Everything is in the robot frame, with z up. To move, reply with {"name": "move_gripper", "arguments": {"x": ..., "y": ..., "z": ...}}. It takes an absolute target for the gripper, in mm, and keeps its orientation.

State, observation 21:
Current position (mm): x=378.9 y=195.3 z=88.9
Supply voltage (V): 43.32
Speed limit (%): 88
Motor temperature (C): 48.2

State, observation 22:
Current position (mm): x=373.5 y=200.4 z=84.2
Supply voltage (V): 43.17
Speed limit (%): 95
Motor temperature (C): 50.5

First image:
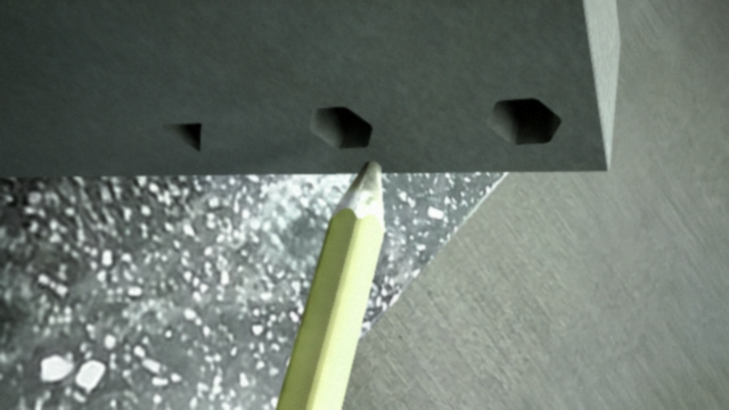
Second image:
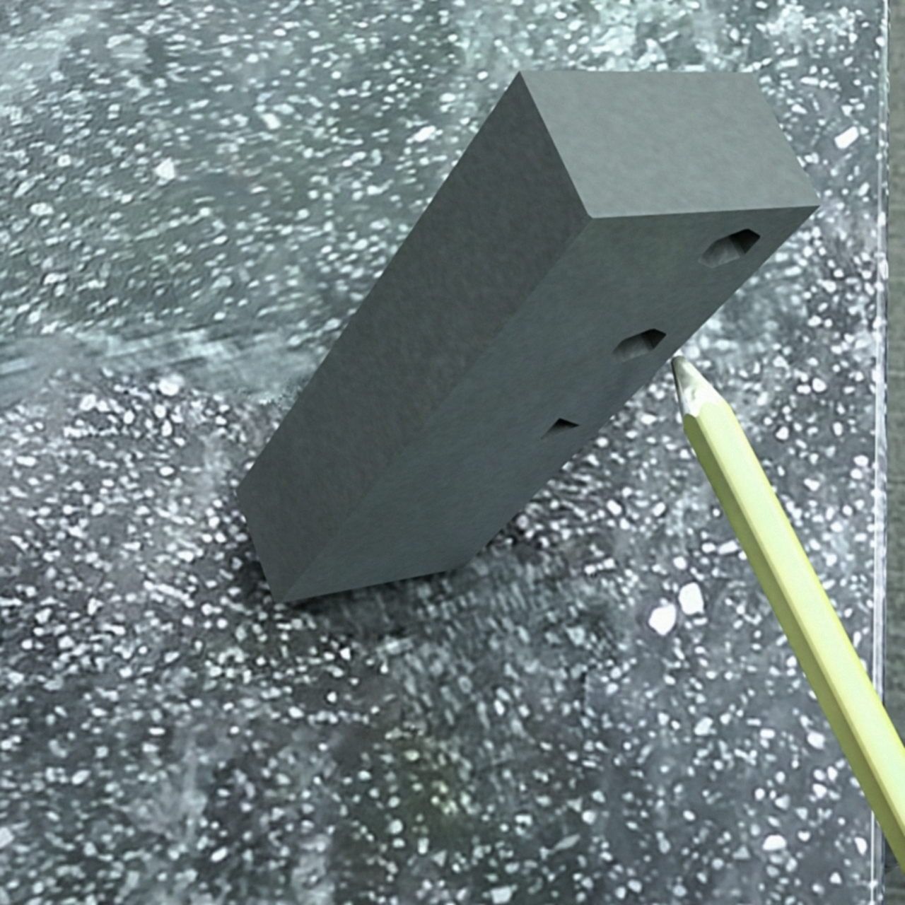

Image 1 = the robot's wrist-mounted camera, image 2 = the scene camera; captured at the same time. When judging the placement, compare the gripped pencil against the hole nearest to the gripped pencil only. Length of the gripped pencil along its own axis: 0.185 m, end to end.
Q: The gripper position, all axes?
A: x=373.5 y=200.4 z=84.2

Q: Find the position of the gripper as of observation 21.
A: x=378.9 y=195.3 z=88.9

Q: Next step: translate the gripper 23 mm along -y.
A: {"name": "move_gripper", "arguments": {"x": 373.5, "y": 177.4, "z": 84.2}}
